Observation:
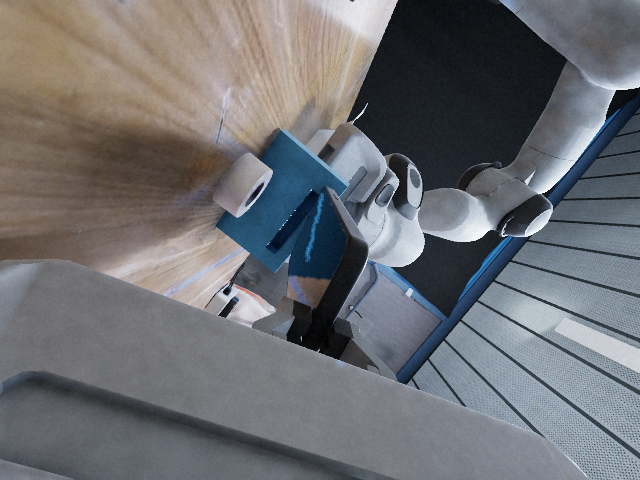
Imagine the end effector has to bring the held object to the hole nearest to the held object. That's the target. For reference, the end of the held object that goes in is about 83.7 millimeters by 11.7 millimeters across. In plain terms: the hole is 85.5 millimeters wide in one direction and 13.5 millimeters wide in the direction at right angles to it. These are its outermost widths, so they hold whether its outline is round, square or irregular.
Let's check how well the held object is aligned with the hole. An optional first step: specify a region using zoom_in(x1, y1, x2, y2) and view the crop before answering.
zoom_in(130, 130, 400, 400)
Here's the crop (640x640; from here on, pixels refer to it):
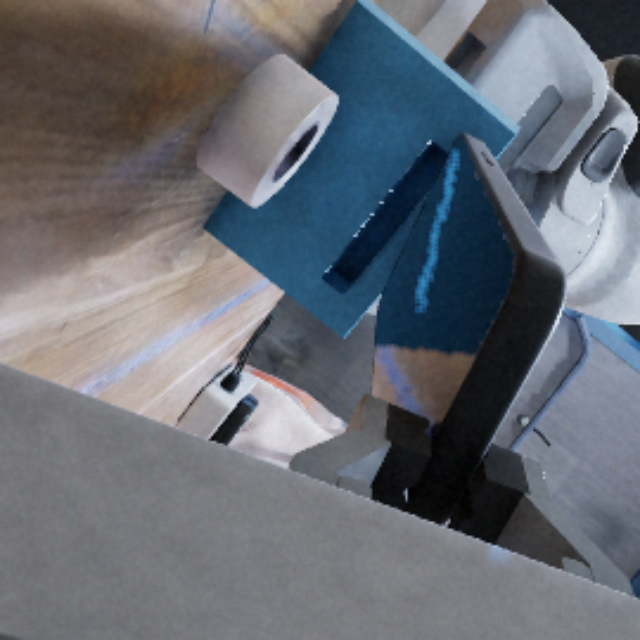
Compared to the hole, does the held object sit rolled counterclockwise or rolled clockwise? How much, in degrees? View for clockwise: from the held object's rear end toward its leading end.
13° counterclockwise
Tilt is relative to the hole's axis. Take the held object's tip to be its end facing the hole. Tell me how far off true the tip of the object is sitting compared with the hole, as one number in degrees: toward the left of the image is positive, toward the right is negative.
13°
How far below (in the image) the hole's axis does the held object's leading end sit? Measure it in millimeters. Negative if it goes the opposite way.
-5
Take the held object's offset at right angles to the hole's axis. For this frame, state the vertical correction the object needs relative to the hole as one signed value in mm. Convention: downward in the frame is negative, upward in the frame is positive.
-5 mm
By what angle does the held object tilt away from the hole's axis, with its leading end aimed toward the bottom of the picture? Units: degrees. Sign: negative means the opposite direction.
+2
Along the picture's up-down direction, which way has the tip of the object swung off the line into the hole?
Downward
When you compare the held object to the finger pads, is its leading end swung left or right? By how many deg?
2° left
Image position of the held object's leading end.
(428, 223)
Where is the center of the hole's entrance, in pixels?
(385, 221)
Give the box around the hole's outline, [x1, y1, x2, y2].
[320, 139, 456, 296]
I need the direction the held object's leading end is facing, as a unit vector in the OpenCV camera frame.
[-0.06, -0.32, 0.94]
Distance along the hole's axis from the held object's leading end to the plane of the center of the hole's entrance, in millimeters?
Unclear at this size: about 0 to 31 mm. A closer look would help.
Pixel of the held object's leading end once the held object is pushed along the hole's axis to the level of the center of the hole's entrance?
(434, 214)
